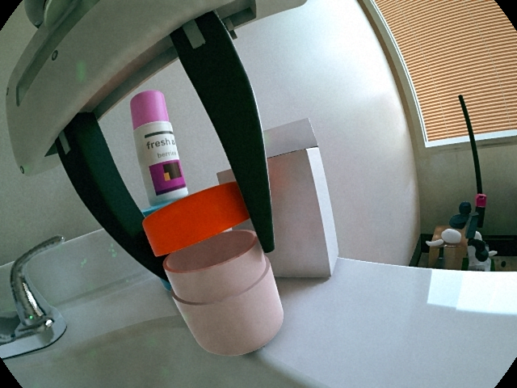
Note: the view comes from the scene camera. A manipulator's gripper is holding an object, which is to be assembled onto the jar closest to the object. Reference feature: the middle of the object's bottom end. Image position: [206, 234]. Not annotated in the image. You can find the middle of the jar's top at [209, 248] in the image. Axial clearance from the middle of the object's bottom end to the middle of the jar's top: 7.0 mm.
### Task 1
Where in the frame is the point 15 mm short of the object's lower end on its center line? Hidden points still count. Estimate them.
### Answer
[194, 206]
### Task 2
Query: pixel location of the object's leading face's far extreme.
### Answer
[205, 232]
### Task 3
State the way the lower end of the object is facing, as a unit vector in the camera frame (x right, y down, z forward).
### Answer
[0.39, 0.92, -0.02]
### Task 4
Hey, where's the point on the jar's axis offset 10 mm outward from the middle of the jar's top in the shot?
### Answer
[203, 229]
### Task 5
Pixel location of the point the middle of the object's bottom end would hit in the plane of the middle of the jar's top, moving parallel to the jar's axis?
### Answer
[210, 247]
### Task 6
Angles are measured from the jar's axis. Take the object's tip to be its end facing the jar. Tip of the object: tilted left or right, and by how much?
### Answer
Right by 5°
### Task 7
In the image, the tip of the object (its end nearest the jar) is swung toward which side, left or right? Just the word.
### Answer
right
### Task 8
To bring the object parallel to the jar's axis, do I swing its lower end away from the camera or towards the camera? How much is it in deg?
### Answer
away, 11 deg
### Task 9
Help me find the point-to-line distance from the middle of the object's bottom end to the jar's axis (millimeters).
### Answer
1.0 mm
